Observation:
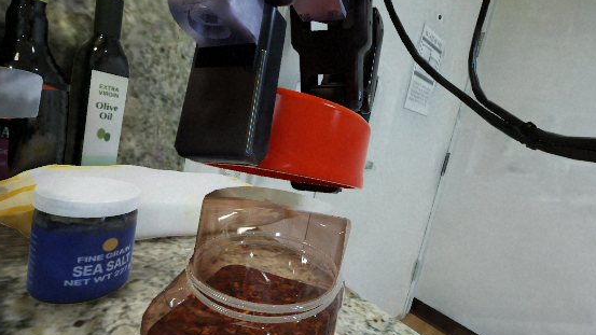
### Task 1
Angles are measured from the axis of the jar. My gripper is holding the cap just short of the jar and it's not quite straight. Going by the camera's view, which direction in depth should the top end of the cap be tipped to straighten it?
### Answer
Toward the camera

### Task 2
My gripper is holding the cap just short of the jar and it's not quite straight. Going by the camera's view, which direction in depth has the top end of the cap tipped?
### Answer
Away from the camera

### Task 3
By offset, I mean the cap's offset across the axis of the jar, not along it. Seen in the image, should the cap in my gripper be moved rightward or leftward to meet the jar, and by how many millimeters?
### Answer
Rightward, 2.4 mm

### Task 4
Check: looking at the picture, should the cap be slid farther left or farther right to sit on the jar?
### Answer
Farther right

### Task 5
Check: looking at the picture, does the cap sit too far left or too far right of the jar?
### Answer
Too far left

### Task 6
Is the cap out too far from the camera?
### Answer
No

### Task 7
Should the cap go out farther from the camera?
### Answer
Yes
